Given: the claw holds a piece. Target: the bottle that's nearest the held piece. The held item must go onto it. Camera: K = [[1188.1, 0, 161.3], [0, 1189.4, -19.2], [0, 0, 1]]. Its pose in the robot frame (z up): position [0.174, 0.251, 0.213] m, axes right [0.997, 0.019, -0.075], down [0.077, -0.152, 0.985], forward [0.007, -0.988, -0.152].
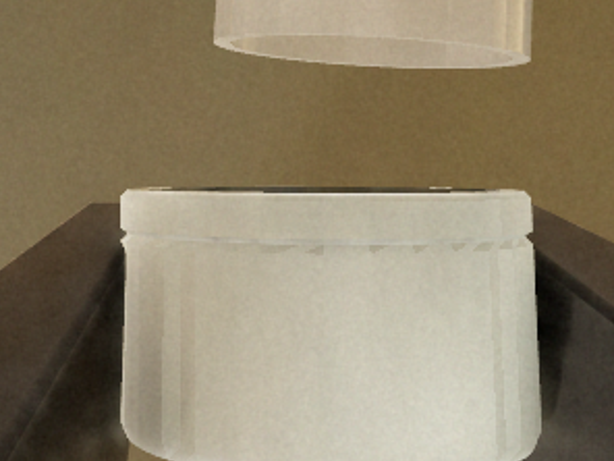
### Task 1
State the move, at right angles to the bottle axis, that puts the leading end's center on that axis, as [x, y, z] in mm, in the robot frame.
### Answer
[2.8, 2.9, 0.0]
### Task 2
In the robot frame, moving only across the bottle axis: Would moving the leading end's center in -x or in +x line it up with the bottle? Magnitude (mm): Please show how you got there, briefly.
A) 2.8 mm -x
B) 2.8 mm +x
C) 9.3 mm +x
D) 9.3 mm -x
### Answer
Move right ≈ 3.2 mm, along [0.99, 0.17, 0.00]
Move away from the camera ≈ -2.4 mm, along [0.17, -0.99, 0.00]
x: 3.2 × 0.99 + -2.4 × 0.17 = 2.8 mm
Answer: B
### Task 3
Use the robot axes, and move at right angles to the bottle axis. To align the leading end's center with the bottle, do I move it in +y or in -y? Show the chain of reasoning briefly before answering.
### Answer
Move right ≈ 3.2 mm, along [0.99, 0.17, 0.00]
Move away from the camera ≈ -2.4 mm, along [0.17, -0.99, 0.00]
y: 3.2 × 0.17 + -2.4 × -0.99 = 2.9 mm
Answer: +y
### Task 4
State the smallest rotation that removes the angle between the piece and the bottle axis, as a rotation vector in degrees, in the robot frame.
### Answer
[0, -4, 0]
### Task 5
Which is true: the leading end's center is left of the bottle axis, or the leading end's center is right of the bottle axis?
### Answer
left
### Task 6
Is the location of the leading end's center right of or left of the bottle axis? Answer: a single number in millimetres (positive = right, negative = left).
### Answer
-3.2
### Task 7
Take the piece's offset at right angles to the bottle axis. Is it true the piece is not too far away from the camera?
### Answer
No
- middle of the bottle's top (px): x=368, y=53
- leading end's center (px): x=321, y=189
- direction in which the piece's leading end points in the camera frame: [0.00, -0.99, 0.15]
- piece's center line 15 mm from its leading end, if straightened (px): x=310, y=382
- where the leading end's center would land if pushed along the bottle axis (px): x=328, y=53
